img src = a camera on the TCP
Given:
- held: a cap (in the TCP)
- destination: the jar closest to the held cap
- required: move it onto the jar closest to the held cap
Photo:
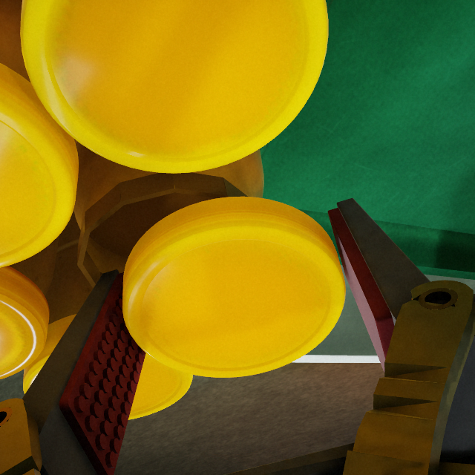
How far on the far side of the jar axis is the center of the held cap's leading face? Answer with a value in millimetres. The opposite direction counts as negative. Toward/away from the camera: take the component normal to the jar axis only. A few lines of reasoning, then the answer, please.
Leading end at (232, 284), jar at (174, 258)
Gap along the axis ≈ 9.7 mm
Pushed straight on, it lands at (227, 257)
Its miss has a component of 7.2 px farther from the camera
Scale that way ≈ 2.23 px/mm
Offset = 7.2 / 2.23 = 3.2 mm
So: 3.2
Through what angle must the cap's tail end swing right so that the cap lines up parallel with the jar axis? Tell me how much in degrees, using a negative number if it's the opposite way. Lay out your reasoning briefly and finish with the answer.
Leading end at (232, 284)
10 mm back along its center line: (236, 311)
If it were straight, that would be at (238, 314)
The difference has a component of 2.2 px left
At about 3.83 px/mm, that's 2.2 / 3.83 = 0.6 mm
Its tail end leans asin(0.6 / 10) = 3° that way, so its leading end points right
So: 3
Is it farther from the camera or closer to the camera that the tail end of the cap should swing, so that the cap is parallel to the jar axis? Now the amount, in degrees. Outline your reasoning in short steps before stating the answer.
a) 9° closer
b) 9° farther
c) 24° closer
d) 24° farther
Leading end at (232, 284)
10 mm back along its center line: (236, 311)
If it were straight, that would be at (238, 314)
The difference has a component of 3.3 px closer to the camera
At about 2.09 px/mm, that's 3.3 / 2.09 = 1.6 mm
Its tail end leans asin(1.6 / 10) = 9° that way, so its leading end points farther from the camera
So: b
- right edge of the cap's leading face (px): (338, 271)
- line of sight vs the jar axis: 51°
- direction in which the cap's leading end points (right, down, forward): [-0.10, -0.64, 0.76]
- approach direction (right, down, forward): [-0.16, -0.74, 0.65]
